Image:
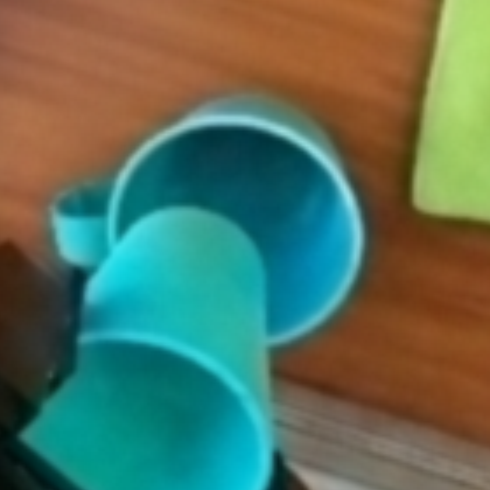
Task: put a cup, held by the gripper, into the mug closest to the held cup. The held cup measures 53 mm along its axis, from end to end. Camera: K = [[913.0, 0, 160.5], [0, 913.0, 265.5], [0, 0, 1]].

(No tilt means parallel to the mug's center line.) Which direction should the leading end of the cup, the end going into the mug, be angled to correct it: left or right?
right
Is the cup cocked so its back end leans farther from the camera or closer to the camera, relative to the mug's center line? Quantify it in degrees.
farther, 3°
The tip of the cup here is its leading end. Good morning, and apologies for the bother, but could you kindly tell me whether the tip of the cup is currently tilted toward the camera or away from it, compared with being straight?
Toward
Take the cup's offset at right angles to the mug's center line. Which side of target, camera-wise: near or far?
Near.
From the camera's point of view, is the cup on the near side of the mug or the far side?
The near side.
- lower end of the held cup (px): x=189, y=272
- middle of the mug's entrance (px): x=231, y=240
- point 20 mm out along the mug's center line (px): x=218, y=280
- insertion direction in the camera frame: [0.20, -0.44, 0.87]
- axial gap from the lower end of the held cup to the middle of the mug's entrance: 27.8 mm
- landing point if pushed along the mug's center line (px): x=211, y=217
